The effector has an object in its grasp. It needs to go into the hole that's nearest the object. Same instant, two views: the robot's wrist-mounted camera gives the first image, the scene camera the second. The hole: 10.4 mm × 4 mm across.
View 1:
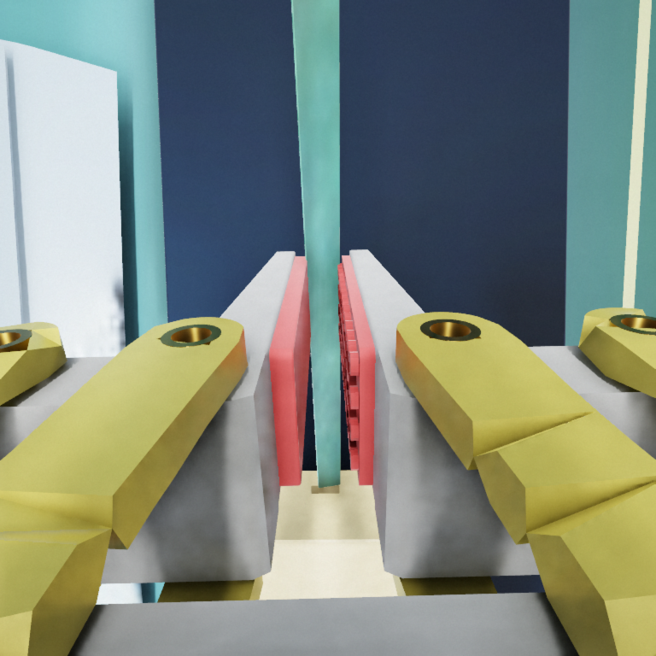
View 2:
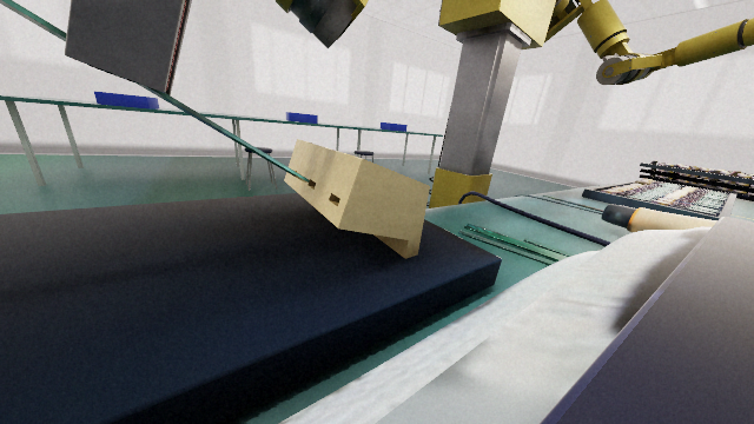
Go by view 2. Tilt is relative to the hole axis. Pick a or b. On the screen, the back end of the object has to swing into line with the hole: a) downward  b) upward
a

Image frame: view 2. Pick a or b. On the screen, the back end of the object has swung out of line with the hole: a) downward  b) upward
b

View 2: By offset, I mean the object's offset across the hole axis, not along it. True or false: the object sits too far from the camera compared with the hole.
True

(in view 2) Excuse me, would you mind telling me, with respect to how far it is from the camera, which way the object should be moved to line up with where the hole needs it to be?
Nearer the camera

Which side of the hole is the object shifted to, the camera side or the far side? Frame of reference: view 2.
The far side, 1.4 mm.

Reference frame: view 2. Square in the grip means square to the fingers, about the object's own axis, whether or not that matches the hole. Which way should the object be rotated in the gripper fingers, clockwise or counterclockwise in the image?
Clockwise

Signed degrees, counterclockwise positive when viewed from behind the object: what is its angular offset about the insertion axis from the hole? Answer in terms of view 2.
+10

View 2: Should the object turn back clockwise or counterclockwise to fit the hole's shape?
clockwise

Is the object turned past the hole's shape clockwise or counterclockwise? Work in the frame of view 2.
counterclockwise

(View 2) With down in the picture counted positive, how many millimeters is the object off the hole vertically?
-0.9 mm

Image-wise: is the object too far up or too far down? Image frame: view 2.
Too far up

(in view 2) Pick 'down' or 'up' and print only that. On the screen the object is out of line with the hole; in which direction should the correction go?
down
